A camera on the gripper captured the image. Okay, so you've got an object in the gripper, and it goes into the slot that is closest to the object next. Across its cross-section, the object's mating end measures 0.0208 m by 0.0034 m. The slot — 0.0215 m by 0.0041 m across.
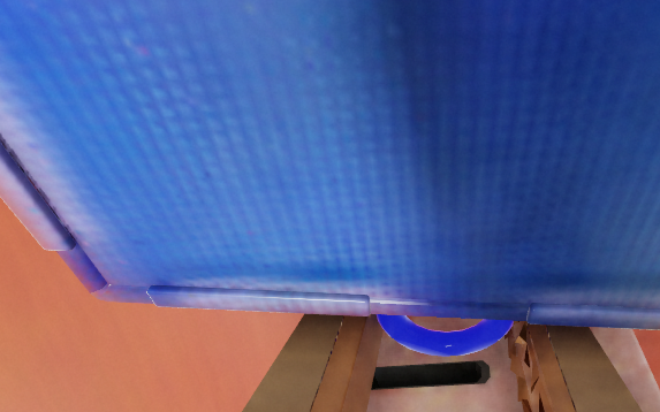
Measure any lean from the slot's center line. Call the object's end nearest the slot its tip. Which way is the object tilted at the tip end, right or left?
Left

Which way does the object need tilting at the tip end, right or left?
Right

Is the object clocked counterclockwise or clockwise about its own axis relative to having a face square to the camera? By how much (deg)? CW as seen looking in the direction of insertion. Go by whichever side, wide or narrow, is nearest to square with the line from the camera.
3° counterclockwise

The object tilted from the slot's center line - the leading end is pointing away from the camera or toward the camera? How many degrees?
3° away

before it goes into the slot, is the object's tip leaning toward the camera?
no

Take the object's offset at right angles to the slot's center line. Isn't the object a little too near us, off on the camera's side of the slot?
Yes

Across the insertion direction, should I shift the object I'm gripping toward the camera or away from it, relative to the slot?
I should shift it away from the camera.

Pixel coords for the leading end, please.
(442, 350)

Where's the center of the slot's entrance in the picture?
(422, 375)

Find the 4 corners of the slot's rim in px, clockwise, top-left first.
(367, 368), (480, 361), (482, 382), (364, 389)

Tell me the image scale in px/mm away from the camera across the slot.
4.8

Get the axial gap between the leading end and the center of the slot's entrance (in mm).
9

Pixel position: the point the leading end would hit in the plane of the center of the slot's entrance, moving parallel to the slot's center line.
(447, 378)

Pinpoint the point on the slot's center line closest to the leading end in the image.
(415, 347)
